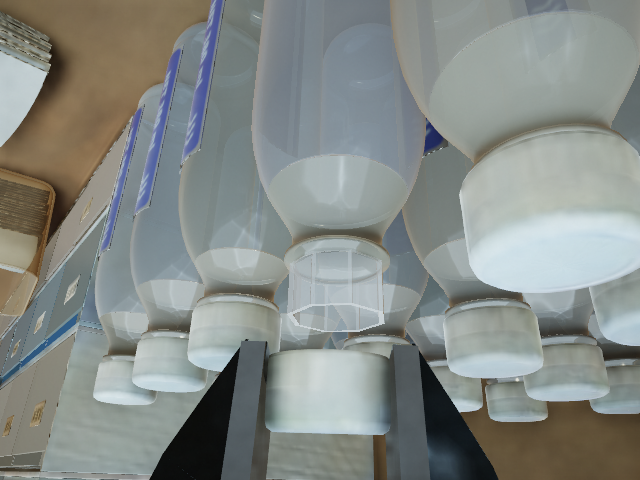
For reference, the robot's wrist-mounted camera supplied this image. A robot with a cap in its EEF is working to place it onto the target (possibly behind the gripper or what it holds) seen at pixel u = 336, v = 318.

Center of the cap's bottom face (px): (328,359)
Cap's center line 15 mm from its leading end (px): (327,419)
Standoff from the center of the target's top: 10.2 mm
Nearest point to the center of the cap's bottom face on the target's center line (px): (336,356)
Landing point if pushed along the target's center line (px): (329,321)
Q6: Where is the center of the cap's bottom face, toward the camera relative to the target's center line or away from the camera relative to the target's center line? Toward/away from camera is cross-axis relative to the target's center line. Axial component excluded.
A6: Away
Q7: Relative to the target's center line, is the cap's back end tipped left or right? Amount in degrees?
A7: 0 degrees
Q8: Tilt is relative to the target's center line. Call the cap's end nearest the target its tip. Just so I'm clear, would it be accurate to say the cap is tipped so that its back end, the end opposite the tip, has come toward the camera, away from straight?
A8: No
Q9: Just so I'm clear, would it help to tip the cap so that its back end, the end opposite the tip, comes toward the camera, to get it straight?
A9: Yes
